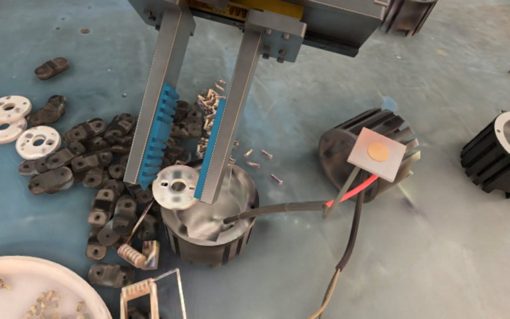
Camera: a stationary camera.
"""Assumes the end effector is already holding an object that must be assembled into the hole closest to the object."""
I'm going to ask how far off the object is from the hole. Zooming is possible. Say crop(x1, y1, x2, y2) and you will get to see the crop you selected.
crop(30, 20, 300, 290)
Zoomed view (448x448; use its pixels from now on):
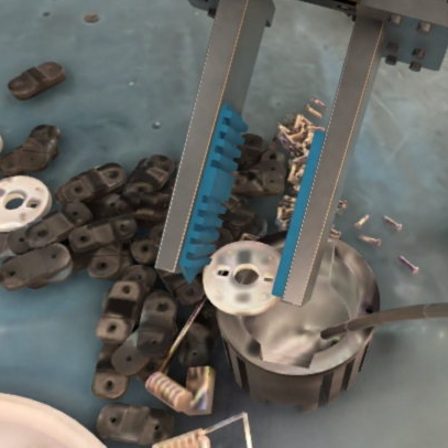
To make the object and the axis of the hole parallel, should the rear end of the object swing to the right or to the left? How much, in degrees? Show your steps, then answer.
Lower end at (246, 278)
10 mm back along its center line: (246, 260)
If it were straight, that would be at (244, 263)
The difference has a component of 1.5 px to the right
At about 3.49 px/mm, that's 1.5 / 3.49 = 0.4 mm
Its rear end leans asin(0.4 / 10) = 2° that way, so its lower end points to the left
Answer: left, 2°
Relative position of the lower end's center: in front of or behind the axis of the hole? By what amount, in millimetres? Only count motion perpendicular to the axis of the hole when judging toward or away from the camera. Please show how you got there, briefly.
Lower end at (246, 278), hole at (299, 297)
Gap along the axis ≈ 2.8 mm
Pushed straight in, it lands at (247, 283)
Its miss has a component of 17.0 px away from the viewer
Scale that way ≈ 2.89 px/mm
Offset = 17.0 / 2.89 = 5.9 mm
Answer: behind, 5.9 mm
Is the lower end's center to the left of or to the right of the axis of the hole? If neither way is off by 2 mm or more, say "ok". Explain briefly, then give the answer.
Lower end at (246, 278), hole at (299, 297)
Gap along the axis ≈ 2.8 mm
Pushed straight in, it lands at (247, 283)
Its miss has a component of 51.9 px to the left
Scale that way ≈ 3.26 px/mm
Offset = 51.9 / 3.26 = 15.9 mm
Answer: left
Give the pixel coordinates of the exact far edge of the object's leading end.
(246, 245)
